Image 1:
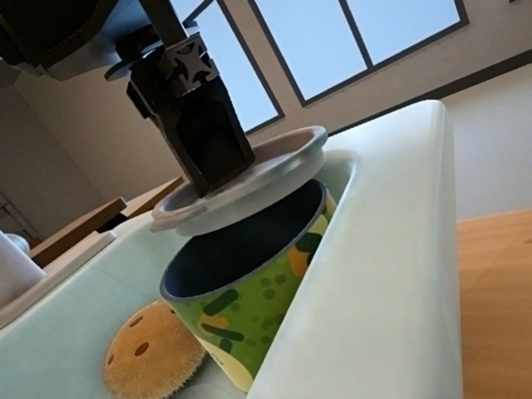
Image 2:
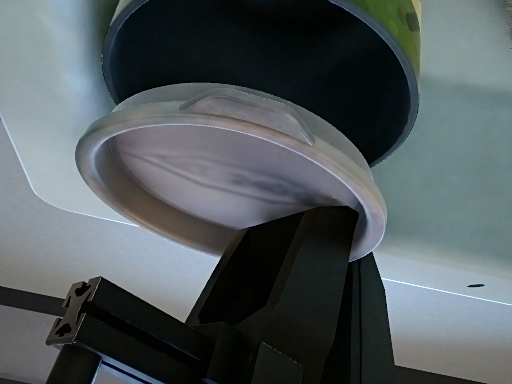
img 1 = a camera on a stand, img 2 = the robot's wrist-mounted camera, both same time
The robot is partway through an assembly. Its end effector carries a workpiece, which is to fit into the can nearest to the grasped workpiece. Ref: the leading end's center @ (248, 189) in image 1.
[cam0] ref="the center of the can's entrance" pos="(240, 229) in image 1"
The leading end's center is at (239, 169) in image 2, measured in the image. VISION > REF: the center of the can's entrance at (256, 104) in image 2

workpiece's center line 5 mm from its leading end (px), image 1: (242, 177)
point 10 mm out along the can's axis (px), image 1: (224, 205)
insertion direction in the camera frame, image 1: [0.50, 0.81, 0.30]
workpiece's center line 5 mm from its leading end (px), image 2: (233, 190)
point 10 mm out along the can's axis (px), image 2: (248, 144)
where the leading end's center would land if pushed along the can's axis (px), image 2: (245, 140)
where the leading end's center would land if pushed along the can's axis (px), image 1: (259, 207)
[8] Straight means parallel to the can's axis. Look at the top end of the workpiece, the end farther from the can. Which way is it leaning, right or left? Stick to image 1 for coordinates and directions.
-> Right
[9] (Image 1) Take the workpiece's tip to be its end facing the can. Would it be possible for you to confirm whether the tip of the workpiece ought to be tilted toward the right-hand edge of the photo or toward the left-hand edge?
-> It ought to be tilted toward the right-hand edge.
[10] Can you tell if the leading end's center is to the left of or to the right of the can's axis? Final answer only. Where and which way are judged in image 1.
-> right
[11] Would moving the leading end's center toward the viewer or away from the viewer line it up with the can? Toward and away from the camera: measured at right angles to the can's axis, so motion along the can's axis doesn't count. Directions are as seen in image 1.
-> toward
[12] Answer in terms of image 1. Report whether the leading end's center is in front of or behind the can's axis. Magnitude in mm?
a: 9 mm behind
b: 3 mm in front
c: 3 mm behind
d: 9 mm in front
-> a
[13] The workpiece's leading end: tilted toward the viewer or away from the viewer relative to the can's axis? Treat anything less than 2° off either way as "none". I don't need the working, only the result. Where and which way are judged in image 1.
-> none
